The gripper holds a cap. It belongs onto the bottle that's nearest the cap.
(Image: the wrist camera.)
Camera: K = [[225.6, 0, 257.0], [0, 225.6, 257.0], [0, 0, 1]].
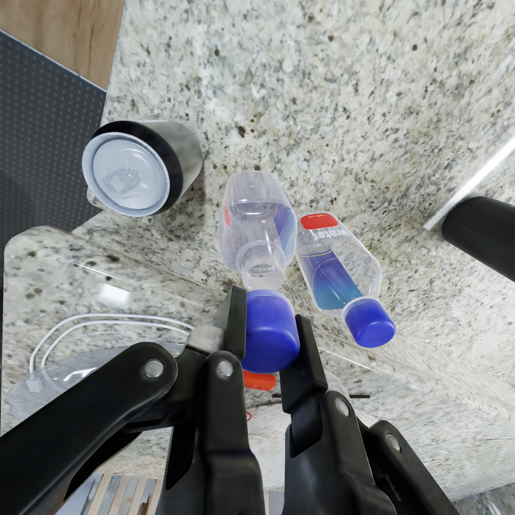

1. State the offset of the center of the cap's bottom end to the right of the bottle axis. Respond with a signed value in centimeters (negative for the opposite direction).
-0.23

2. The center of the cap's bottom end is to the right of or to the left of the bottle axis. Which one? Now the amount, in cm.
left, 0.23 cm

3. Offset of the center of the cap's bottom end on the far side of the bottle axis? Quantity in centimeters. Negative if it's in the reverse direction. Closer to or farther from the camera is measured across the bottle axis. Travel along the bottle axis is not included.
0.04

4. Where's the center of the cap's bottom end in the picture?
(262, 313)

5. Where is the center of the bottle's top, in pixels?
(262, 279)

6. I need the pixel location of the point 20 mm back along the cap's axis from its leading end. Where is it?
(263, 347)

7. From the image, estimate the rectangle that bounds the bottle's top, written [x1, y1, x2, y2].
[241, 261, 283, 295]

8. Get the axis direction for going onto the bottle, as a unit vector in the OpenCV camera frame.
[-0.06, -0.52, 0.85]

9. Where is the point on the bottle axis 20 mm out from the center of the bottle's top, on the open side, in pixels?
(265, 302)

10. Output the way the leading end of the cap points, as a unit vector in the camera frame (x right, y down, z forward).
[-0.01, -0.48, 0.88]

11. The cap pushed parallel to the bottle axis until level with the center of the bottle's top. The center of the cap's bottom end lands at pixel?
(259, 280)

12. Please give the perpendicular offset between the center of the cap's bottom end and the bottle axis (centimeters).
0.23 cm
